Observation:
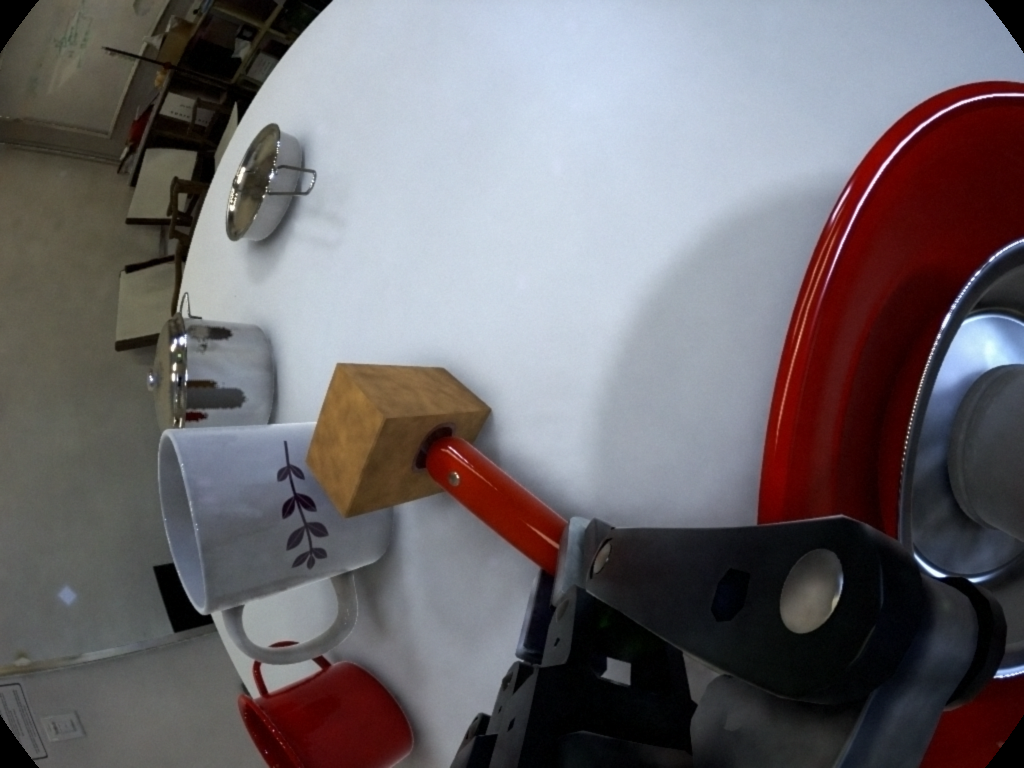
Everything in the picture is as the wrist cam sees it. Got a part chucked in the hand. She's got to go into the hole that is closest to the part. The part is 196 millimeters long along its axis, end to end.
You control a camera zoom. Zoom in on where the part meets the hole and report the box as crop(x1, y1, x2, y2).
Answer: crop(420, 420, 610, 610)
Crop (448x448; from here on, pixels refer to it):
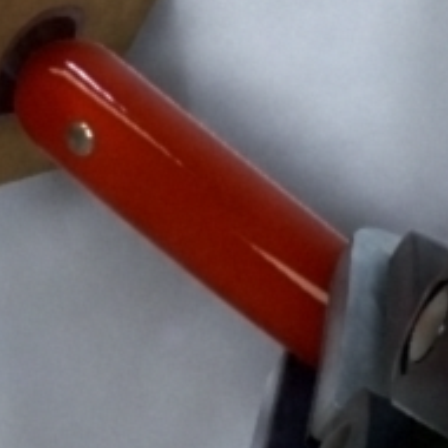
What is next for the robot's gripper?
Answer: Swing the part's back end 4° left and 4° away from the camera, pivoting on its leading end. Then push it straight in.
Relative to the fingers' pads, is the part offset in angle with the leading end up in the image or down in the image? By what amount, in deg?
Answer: 0°
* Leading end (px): (34, 66)
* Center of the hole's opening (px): (33, 66)
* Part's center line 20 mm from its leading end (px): (126, 143)
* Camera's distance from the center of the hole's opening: 15.0 cm
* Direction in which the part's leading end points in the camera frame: [-0.74, -0.47, 0.49]
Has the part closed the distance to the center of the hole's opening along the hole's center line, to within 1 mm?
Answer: Yes
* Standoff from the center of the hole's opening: 0.1 mm
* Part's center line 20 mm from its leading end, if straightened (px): (122, 153)
